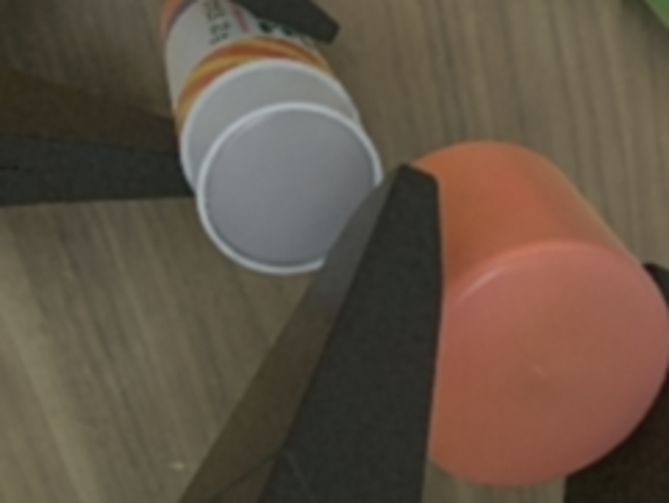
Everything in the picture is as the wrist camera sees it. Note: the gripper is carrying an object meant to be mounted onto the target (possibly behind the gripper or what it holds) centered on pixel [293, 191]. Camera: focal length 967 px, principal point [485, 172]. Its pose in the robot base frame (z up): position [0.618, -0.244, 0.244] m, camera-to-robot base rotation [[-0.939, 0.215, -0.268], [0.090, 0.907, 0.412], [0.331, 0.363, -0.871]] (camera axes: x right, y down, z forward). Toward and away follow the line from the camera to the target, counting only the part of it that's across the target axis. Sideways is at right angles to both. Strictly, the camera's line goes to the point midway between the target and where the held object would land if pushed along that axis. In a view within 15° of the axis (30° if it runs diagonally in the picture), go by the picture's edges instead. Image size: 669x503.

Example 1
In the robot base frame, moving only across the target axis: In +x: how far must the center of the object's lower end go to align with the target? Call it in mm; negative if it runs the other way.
+16.6
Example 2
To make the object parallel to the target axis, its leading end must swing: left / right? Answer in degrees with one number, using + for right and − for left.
-4
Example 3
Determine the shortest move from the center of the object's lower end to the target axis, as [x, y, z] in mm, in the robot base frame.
[16.6, -1.0, 0.0]
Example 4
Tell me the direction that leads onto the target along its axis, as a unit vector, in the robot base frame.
[0.00, 0.00, -1.00]
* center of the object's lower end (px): [472, 251]
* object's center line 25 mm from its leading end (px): [544, 377]
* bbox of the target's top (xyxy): [197, 103, 383, 274]
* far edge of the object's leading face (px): [517, 336]
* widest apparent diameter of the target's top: 190 px
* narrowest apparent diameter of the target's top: 169 px
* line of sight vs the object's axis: 32°
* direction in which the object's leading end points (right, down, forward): [-0.28, -0.39, 0.88]
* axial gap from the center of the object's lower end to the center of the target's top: 25.5 mm
